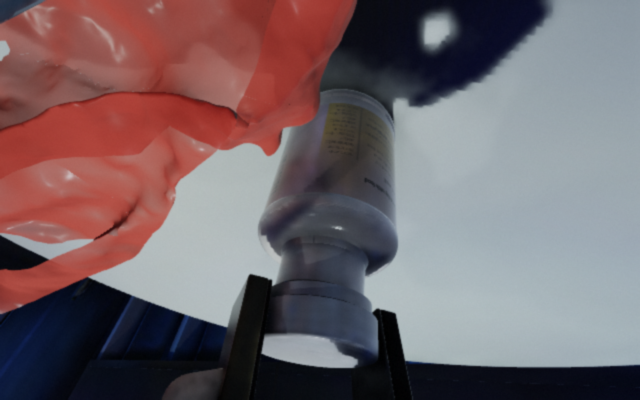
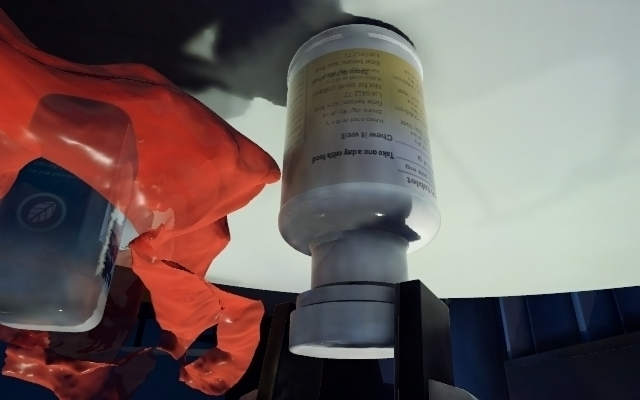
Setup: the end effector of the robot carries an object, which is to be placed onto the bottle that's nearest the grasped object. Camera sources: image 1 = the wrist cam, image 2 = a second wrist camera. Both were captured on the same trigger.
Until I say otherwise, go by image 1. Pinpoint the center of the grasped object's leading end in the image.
[318, 303]
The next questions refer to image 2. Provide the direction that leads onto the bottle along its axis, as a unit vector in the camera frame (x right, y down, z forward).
[0.02, -0.90, 0.43]
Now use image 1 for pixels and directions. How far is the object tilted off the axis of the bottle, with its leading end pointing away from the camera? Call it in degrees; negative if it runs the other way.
1
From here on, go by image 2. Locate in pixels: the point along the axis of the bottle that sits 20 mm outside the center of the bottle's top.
[361, 359]
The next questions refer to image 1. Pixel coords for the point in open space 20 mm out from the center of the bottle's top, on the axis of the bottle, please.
[308, 362]
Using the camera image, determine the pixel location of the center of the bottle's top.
[318, 298]
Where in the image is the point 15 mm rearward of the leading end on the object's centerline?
[312, 351]
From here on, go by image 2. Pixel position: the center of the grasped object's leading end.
[353, 299]
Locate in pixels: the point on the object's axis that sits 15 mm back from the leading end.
[355, 350]
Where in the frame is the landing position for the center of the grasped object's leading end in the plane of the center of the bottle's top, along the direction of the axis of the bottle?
[353, 291]
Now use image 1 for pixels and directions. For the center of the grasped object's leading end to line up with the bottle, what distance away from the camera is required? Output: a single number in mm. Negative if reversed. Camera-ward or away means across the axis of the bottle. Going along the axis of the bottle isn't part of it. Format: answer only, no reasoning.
3
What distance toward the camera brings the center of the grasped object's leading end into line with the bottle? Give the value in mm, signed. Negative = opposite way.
-3
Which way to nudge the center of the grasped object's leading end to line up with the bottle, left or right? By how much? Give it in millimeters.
0 mm
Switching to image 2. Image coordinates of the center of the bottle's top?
[359, 292]
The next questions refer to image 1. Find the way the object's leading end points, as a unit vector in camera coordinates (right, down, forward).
[0.11, -0.77, 0.63]
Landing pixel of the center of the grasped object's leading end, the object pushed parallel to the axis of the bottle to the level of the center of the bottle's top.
[319, 296]
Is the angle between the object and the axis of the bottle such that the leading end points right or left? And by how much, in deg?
Left, 2°
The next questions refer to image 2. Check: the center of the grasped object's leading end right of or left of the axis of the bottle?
Left
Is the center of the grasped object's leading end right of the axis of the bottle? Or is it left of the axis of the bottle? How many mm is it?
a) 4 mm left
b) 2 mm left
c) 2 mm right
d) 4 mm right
b
